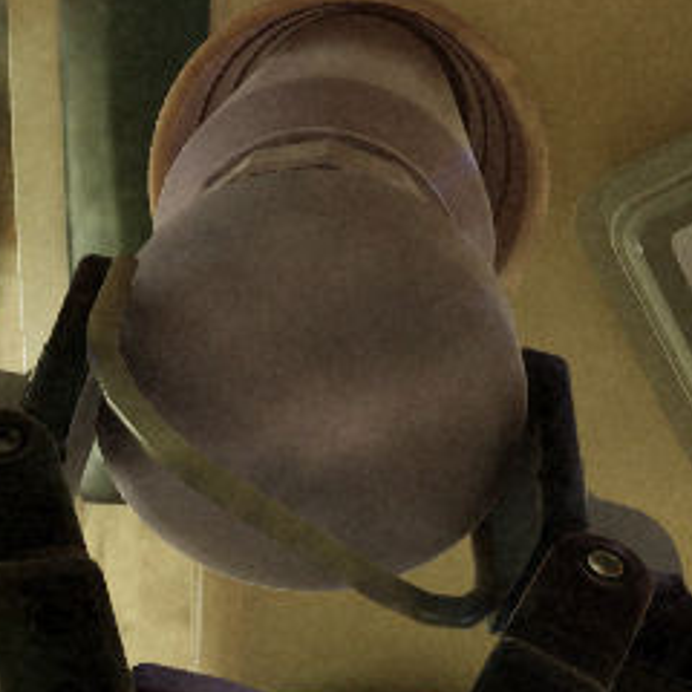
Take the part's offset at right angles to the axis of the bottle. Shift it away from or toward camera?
Away

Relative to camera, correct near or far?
Far

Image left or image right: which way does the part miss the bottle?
Image right

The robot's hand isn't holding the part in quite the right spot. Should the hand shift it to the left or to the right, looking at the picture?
It should shift it to the left.

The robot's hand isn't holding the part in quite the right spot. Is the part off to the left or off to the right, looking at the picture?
It's off to the right.

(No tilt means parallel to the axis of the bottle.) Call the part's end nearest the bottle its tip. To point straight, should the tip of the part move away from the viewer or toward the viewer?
away

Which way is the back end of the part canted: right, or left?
It's canted right.
